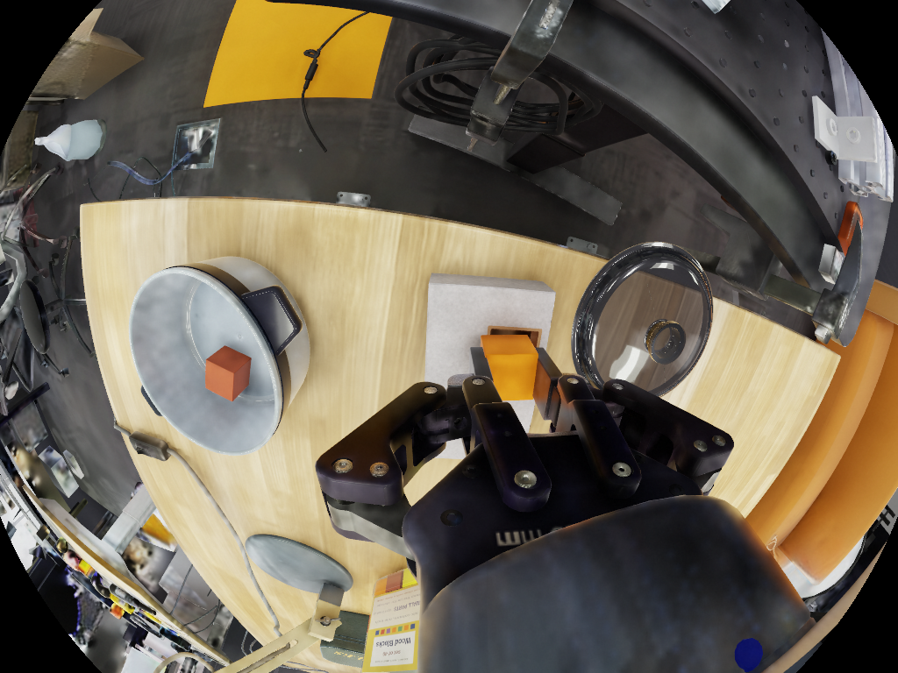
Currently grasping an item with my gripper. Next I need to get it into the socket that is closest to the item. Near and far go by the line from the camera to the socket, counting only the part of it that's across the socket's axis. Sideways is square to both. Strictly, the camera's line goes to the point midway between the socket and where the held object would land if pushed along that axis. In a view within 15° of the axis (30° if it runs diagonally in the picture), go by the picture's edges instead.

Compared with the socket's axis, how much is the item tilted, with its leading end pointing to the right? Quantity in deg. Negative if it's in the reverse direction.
0
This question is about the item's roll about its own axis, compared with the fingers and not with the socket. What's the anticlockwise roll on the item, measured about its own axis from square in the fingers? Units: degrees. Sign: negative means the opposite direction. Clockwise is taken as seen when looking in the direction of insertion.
2
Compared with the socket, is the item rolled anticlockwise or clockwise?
anticlockwise
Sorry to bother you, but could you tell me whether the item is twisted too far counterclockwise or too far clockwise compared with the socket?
Counterclockwise
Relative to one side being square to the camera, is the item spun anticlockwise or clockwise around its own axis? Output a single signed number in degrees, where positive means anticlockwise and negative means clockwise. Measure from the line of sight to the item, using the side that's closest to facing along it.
-21
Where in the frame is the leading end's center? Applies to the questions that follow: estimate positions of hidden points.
[503, 356]
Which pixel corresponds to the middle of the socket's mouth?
[512, 353]
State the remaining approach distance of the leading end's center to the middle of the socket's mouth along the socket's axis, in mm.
1.2 mm
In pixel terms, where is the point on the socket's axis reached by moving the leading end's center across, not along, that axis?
[512, 353]
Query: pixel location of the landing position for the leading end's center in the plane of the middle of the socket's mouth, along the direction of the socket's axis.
[502, 355]
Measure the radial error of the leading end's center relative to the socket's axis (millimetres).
5.4 mm
